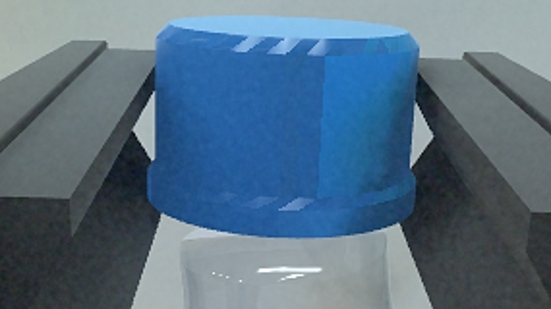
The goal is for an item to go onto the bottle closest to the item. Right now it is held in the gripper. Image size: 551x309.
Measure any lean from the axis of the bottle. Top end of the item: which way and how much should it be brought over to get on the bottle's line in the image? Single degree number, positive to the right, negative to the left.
-6°
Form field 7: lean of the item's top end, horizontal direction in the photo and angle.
Right, 6°
